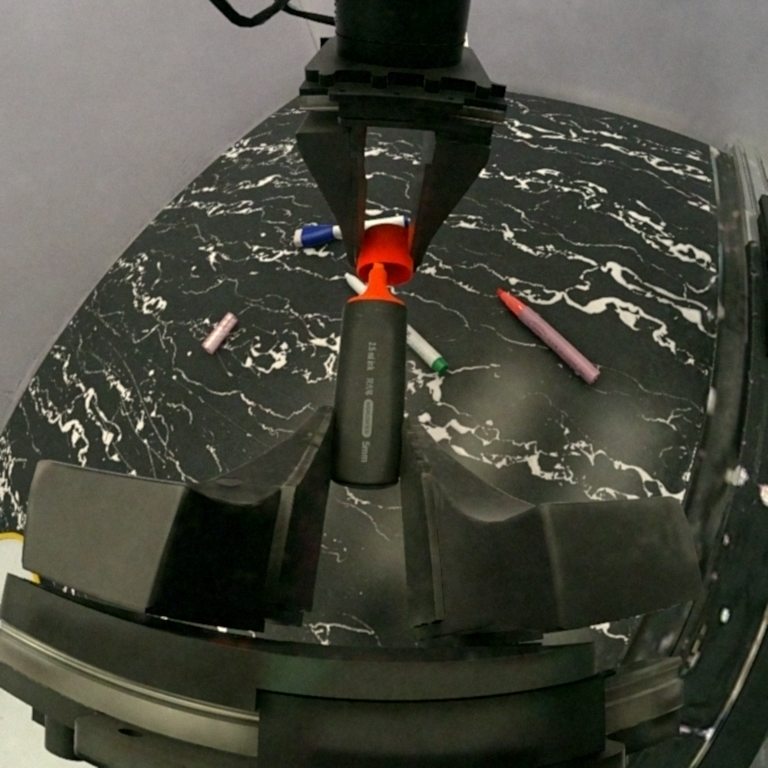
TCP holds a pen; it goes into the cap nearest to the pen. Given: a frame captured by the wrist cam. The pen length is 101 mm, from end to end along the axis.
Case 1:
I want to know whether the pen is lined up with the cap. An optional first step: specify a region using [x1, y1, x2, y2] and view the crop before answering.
[330, 210, 460, 340]
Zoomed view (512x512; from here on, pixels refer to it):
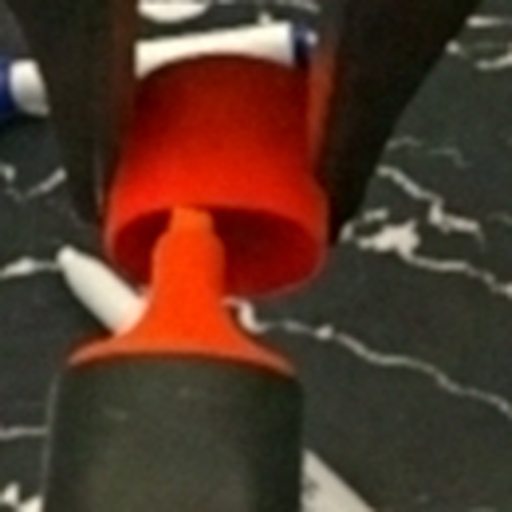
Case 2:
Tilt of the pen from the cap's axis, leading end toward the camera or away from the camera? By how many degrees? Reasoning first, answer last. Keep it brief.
Leading end at (192, 207)
30 mm back along its center line: (177, 416)
If it were straight, that would be at (176, 402)
The difference has a component of 14.4 px away from the camera
At about 5.97 px/mm, that's 14.4 / 5.97 = 2.4 mm
Its rear end leans asin(2.4 / 30) = 5° that way, so its leading end points toward the camera
Answer: Toward, 5°
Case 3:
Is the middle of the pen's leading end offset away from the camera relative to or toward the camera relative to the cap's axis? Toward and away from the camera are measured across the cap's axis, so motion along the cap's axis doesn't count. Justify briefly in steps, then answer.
Leading end at (192, 207), cap at (215, 252)
Gap along the axis ≈ 2.9 mm
Pushed straight in, it lands at (193, 191)
Its miss has a component of 59.5 px toward the camera
Scale that way ≈ 5.91 px/mm
Offset = 59.5 / 5.91 = 10.1 mm
Answer: Toward
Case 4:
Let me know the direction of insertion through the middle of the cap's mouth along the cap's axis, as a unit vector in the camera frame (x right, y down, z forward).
[0.05, -0.87, 0.49]
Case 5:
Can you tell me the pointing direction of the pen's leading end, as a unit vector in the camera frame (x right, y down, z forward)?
[0.05, -0.91, 0.42]
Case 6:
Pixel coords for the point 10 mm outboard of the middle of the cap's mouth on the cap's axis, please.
(211, 311)
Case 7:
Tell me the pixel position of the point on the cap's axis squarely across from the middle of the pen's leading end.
(214, 269)
